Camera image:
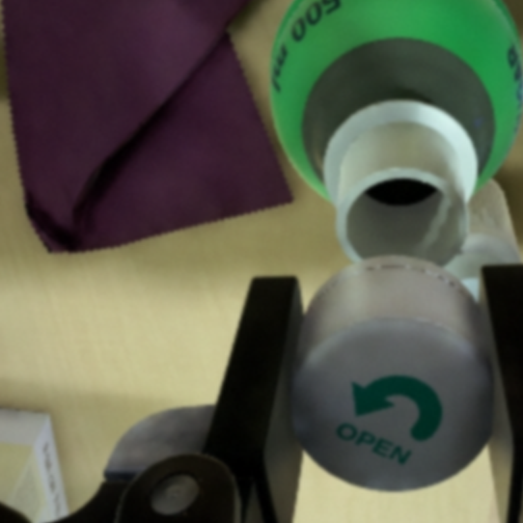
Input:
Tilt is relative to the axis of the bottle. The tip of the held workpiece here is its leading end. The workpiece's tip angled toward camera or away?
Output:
away

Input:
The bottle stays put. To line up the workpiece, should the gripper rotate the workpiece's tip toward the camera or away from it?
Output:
Rotate the tip 15° toward the camera.

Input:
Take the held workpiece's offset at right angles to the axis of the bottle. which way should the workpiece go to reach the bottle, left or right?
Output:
right

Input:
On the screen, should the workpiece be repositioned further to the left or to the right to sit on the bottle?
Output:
It should be repositioned further to the right.

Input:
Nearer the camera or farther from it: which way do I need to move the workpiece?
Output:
Nearer the camera.

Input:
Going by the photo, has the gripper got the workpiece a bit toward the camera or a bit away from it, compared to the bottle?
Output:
A bit away from the camera, 6.5 mm.

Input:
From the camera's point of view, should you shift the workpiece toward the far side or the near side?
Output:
The near side
